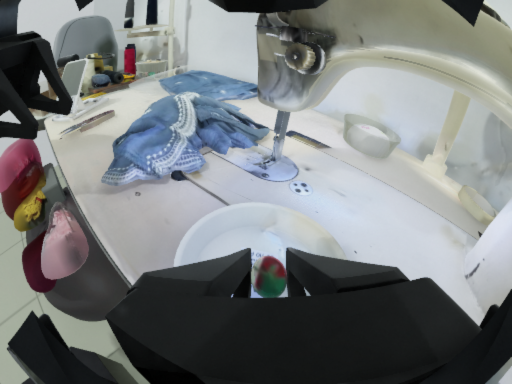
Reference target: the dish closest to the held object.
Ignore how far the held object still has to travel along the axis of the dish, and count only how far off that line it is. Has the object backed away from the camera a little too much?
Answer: No

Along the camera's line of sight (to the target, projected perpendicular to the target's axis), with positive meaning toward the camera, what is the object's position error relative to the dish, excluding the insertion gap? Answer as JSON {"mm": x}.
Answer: {"mm": 12.1}

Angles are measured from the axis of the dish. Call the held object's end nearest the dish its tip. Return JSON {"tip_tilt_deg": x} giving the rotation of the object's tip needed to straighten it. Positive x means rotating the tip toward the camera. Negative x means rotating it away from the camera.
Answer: {"tip_tilt_deg": 11}

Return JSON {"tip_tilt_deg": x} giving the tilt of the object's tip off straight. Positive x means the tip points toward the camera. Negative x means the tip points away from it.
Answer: {"tip_tilt_deg": -11}

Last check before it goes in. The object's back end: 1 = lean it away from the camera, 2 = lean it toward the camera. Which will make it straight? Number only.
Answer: 1

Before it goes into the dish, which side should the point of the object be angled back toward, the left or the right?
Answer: It should be angled back toward the left.
